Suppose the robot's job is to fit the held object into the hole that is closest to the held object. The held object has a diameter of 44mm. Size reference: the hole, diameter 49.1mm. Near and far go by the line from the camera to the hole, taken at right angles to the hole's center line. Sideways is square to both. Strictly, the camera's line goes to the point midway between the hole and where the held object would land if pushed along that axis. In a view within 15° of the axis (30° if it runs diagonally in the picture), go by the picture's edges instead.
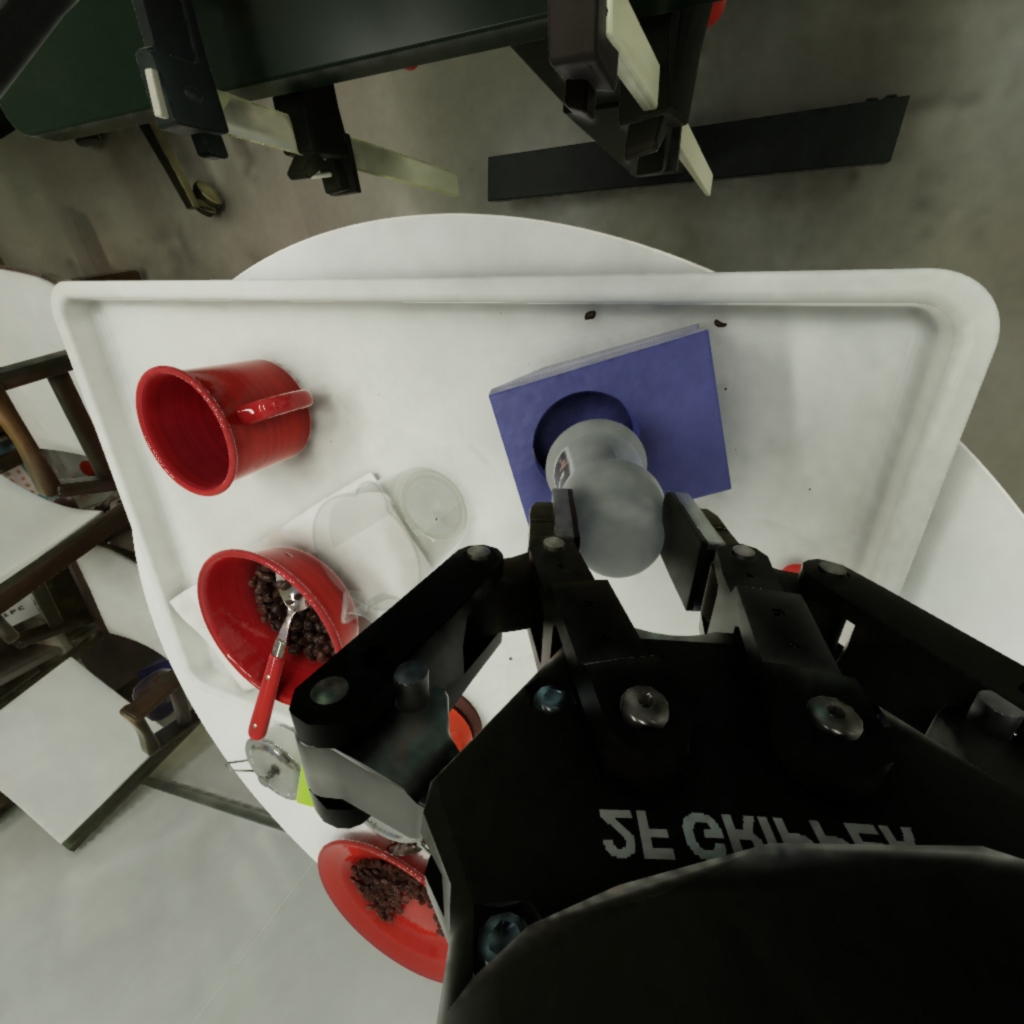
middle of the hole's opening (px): [586, 445]
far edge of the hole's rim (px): [609, 490]
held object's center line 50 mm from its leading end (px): [611, 516]
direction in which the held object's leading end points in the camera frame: [0.04, -0.43, 0.90]
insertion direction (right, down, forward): [0.02, -0.36, 0.93]
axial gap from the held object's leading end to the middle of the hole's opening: 11 mm
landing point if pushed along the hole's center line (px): [592, 460]
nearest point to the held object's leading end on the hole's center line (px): [589, 451]
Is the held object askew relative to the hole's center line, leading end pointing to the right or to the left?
right
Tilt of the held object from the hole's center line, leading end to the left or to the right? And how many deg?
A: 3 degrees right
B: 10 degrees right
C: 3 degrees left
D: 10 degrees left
A
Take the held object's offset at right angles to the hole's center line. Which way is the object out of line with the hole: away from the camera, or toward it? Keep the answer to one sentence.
It is out of line away from the camera.
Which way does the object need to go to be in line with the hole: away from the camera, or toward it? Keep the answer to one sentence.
It needs to go toward the camera.
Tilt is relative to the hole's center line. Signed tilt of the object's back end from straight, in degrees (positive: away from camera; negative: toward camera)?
+3°
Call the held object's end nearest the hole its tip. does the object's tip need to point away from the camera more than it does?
yes
